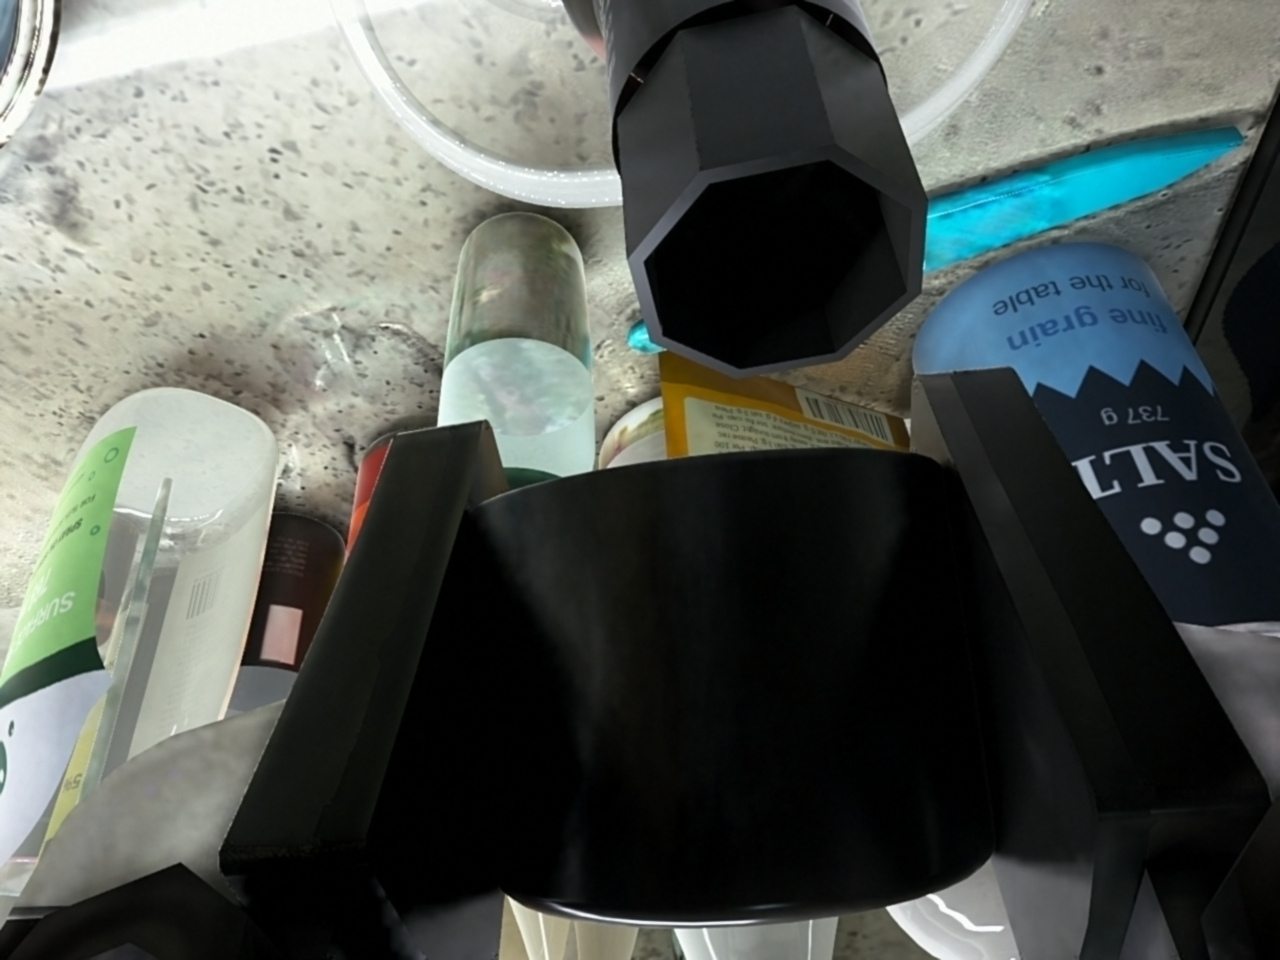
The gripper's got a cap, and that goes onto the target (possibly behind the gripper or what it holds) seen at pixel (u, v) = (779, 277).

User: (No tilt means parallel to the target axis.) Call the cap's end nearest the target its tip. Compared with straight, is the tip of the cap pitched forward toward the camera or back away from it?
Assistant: The tip is pitched forward toward the camera.
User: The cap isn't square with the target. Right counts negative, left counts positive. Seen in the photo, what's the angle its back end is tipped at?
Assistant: 2.3°
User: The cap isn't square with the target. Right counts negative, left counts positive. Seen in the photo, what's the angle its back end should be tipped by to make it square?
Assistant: -2.3°
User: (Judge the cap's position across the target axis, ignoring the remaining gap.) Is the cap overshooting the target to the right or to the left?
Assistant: left
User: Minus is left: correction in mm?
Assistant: 9.4 mm
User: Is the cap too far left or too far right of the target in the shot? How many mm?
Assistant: Left, 9.4 mm
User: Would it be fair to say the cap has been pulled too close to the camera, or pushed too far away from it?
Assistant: pulled
